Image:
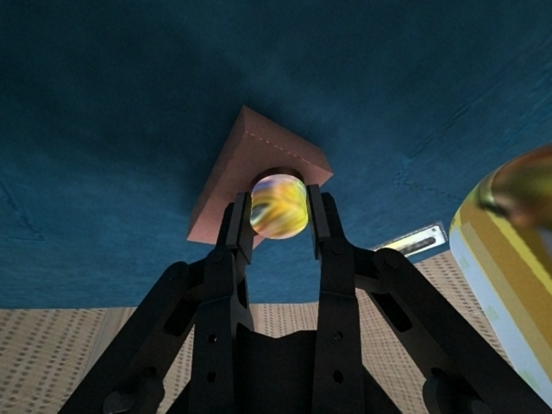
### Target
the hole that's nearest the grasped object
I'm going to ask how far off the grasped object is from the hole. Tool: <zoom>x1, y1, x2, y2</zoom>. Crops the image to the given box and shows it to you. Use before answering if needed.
<zoom>220, 150, 320, 250</zoom>
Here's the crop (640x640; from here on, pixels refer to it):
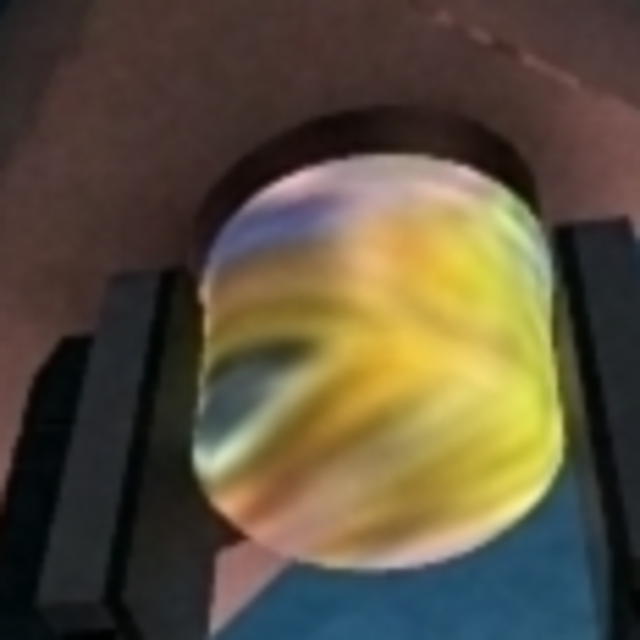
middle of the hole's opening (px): (365, 244)
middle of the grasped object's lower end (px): (376, 288)
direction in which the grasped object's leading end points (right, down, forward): [-0.01, -0.75, 0.67]
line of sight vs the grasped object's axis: 45°
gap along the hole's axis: 6.0 mm
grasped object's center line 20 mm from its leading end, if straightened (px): (408, 452)
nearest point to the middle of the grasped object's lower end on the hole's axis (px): (373, 287)
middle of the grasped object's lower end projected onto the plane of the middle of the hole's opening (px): (368, 245)
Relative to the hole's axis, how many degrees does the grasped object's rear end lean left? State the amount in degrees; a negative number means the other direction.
7
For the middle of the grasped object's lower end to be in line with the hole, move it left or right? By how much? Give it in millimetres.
left, 0.3 mm
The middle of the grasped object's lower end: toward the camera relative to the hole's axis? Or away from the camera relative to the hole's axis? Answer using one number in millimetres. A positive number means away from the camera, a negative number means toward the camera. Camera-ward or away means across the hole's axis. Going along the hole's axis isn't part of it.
0.2
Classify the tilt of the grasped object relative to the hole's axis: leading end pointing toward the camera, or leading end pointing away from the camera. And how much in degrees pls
away, 5°
